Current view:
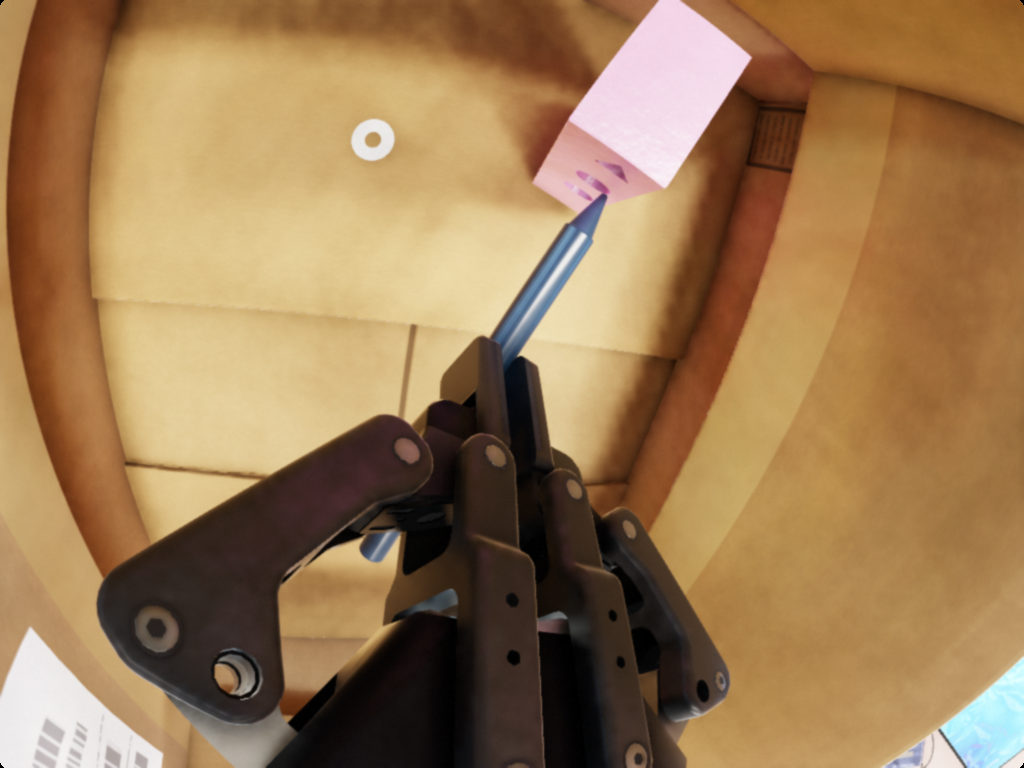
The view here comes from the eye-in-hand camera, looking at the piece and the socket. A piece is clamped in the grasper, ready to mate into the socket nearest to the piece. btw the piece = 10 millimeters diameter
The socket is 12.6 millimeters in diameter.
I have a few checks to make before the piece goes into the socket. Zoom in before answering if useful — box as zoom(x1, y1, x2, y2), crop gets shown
zoom(520, 130, 670, 280)
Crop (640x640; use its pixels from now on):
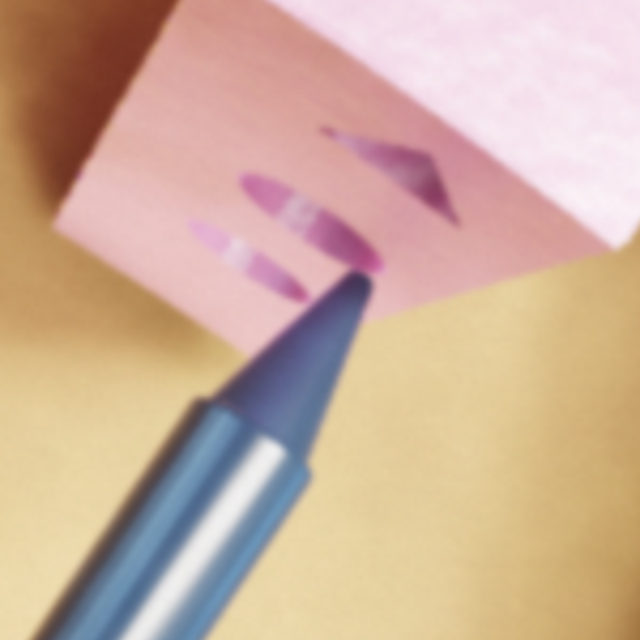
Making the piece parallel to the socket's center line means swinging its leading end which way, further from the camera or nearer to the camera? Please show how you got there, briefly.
If it were straight, the piece would be seen about 77° from end-on
It's seen about 72° from end-on
Its back end leans 77 - 72 = 5° nearer to the camera, so its leading end points further from the camera
So: Nearer
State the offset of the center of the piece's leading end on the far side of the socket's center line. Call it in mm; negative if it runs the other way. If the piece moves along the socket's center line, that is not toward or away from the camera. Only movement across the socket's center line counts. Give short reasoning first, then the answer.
Leading end at x=363, y=275, socket at x=311, y=223
Gap along the axis ≈ 2.4 mm
Pushed straight in, it lands at x=382, y=247
Its miss has a component of 19.0 px nearer to the camera
Scale that way ≈ 3.18 px/mm
Offset = 19.0 / 3.18 = 6.0 mm
So: -6.0
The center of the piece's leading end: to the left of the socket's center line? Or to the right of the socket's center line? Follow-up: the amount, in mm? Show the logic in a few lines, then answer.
Leading end at x=363, y=275, socket at x=311, y=223
Gap along the axis ≈ 2.4 mm
Pushed straight in, it lands at x=382, y=247
Its miss has a component of 71.7 px to the right
Scale that way ≈ 14.28 px/mm
Offset = 71.7 / 14.28 = 5.0 mm
So: Right, 5.0 mm
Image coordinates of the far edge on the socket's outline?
x=302, y=240
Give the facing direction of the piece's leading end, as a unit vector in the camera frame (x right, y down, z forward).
[0.55, -0.82, -0.17]
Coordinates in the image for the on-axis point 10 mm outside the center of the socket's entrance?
x=237, y=333
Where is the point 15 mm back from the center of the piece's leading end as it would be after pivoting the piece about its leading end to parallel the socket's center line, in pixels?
x=245, y=449
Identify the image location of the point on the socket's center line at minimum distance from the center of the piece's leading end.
x=293, y=250
